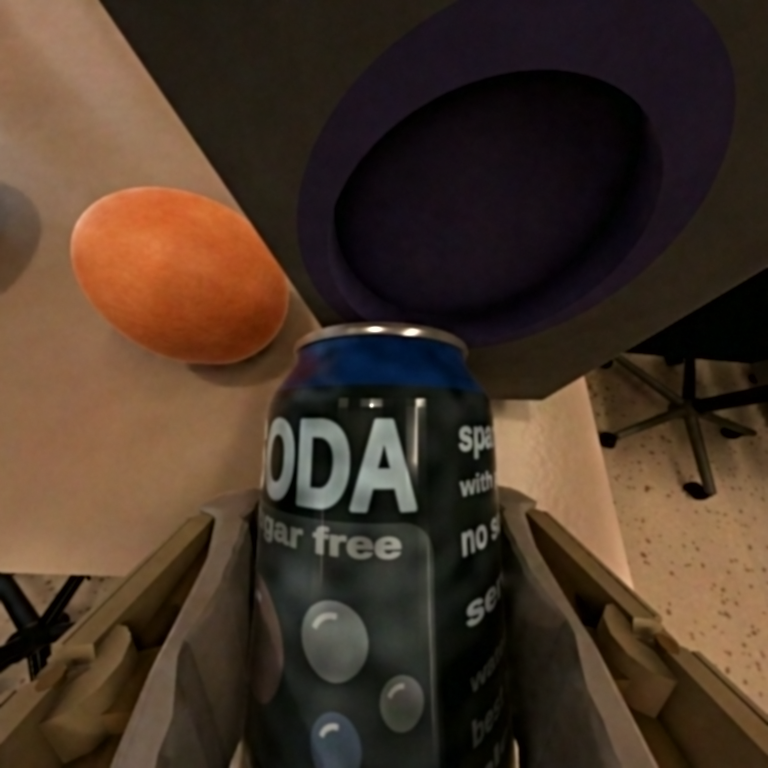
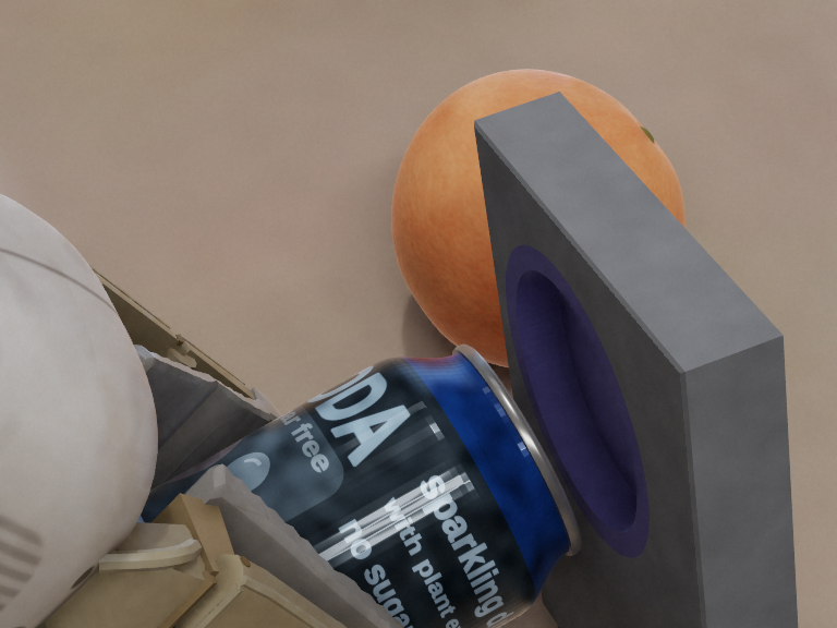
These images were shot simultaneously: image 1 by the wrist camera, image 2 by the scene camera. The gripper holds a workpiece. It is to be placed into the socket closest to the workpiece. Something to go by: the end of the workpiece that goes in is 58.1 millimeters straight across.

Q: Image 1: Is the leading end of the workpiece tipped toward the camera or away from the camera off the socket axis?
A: toward
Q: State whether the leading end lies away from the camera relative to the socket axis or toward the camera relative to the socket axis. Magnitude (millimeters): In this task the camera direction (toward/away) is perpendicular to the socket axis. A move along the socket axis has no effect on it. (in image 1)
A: 28.3 mm away
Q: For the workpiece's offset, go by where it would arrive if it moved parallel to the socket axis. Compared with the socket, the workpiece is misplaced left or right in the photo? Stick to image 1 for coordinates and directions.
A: Left
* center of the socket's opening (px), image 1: (464, 276)
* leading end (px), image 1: (381, 354)
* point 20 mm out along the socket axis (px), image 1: (469, 357)
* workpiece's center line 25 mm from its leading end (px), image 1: (380, 431)
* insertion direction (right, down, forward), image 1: [0.06, -0.94, 0.33]
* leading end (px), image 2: (522, 446)
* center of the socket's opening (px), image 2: (574, 401)
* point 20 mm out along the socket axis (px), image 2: (489, 433)
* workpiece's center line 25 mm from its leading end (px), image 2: (427, 499)
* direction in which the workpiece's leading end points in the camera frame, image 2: [0.87, -0.48, 0.13]
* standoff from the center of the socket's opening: 5.5 mm
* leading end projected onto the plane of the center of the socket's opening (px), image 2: (544, 438)
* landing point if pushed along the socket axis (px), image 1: (382, 340)
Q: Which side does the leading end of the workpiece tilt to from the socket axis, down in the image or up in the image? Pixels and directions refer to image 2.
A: up
